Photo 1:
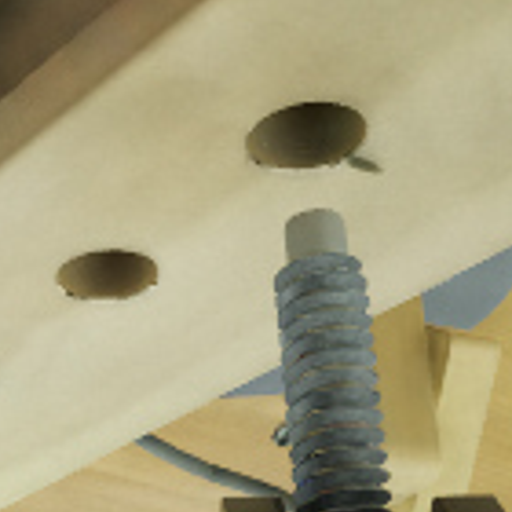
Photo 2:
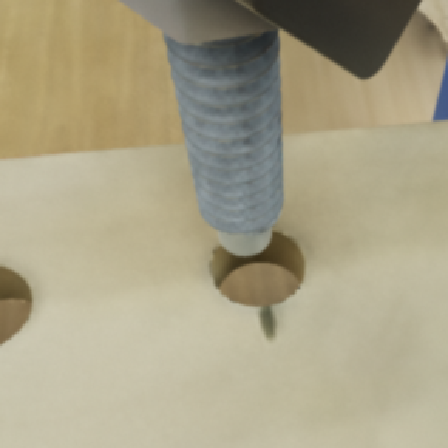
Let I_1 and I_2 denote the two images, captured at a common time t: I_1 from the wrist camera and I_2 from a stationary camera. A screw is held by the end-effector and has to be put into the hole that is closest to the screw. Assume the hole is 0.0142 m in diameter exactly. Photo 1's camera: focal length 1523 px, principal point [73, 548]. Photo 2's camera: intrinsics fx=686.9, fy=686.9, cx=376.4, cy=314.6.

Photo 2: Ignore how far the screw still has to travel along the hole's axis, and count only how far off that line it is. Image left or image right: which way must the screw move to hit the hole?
Image right

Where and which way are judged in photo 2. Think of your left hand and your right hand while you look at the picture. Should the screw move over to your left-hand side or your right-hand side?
It should move over to the right-hand side.

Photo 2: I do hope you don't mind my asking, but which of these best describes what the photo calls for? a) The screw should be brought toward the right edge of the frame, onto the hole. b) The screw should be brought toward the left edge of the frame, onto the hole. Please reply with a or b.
a

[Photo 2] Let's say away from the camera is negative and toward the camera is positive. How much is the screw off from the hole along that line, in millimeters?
+2 mm

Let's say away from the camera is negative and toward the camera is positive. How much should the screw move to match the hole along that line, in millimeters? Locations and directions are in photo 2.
-2 mm

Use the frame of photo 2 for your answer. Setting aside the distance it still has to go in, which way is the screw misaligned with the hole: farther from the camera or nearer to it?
Nearer
